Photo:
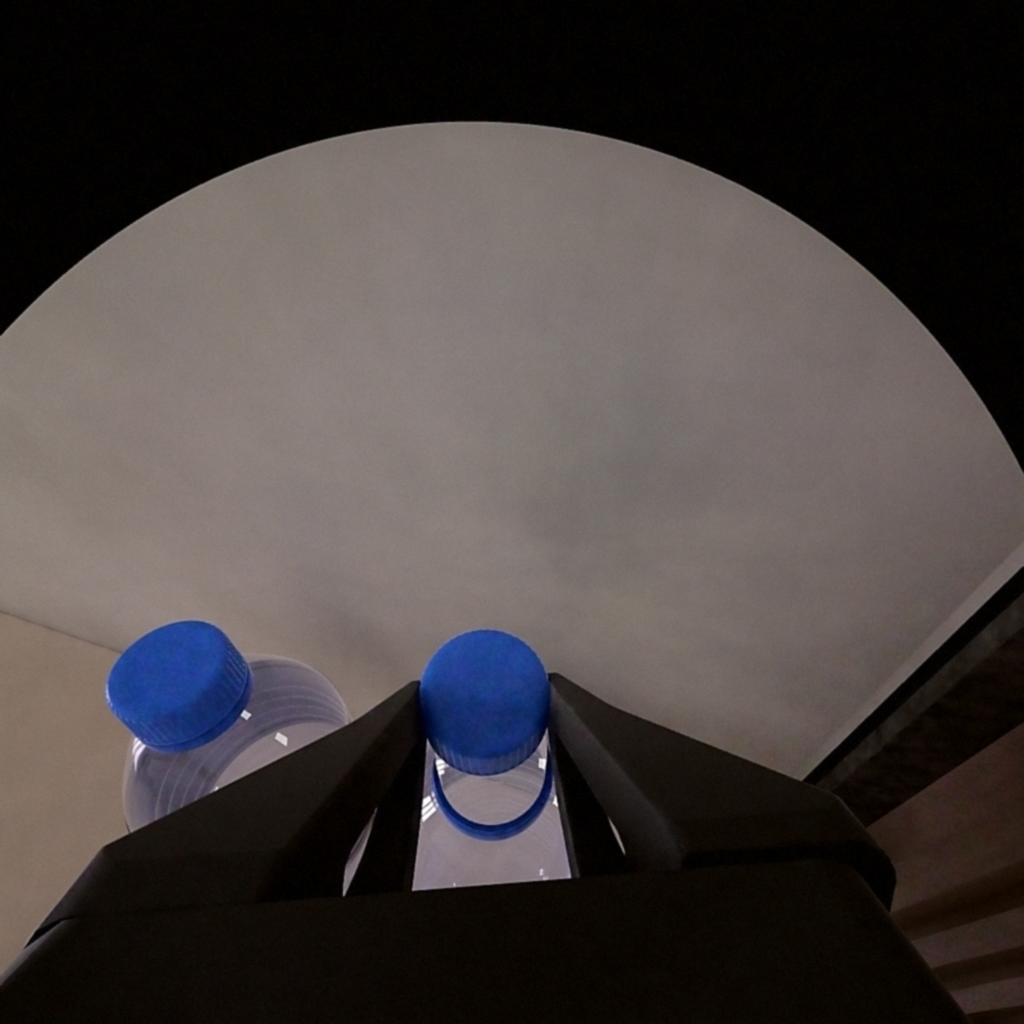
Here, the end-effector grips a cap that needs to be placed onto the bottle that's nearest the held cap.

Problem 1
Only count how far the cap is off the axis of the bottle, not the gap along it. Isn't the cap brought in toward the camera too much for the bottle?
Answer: No
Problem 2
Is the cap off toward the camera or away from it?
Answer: away
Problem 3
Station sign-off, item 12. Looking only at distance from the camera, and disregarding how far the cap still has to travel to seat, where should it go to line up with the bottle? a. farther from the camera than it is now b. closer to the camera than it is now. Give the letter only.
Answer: b
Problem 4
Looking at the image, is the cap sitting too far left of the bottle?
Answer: Yes
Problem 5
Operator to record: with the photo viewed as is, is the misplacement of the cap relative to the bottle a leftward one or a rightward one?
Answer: Leftward
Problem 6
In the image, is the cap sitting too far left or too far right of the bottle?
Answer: Left
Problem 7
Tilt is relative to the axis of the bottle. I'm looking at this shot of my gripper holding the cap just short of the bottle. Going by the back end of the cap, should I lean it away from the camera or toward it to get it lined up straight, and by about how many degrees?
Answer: Away from the camera, 7°
